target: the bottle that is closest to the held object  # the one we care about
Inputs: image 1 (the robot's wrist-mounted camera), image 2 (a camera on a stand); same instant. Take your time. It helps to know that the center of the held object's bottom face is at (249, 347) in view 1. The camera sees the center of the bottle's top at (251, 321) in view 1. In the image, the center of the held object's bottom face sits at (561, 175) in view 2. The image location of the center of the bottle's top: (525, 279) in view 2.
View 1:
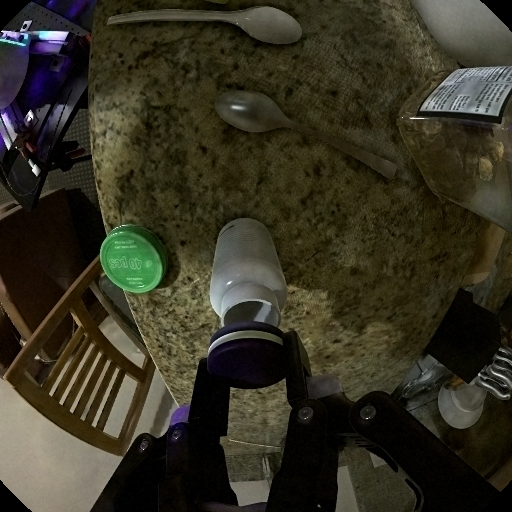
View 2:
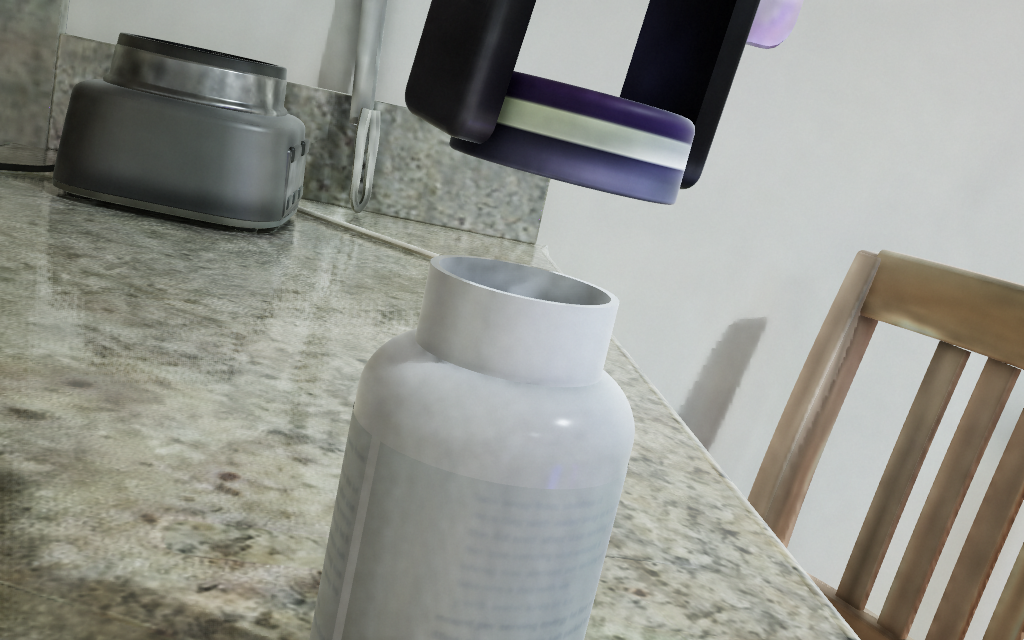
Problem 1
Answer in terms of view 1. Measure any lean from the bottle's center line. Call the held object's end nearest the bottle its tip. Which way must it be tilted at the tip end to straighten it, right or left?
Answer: left
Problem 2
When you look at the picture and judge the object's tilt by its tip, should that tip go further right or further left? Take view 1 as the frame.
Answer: The tip should go further left.
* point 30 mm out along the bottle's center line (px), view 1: (255, 365)
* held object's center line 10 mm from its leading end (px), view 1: (249, 363)
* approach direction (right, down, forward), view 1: [-0.08, -0.48, 0.87]
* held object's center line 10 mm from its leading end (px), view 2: (576, 118)
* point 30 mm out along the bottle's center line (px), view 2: (563, 110)
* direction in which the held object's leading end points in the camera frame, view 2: [-0.25, 0.95, 0.19]
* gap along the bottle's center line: 19 mm
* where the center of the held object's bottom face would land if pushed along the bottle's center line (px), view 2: (537, 282)
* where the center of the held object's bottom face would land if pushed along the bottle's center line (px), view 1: (247, 321)
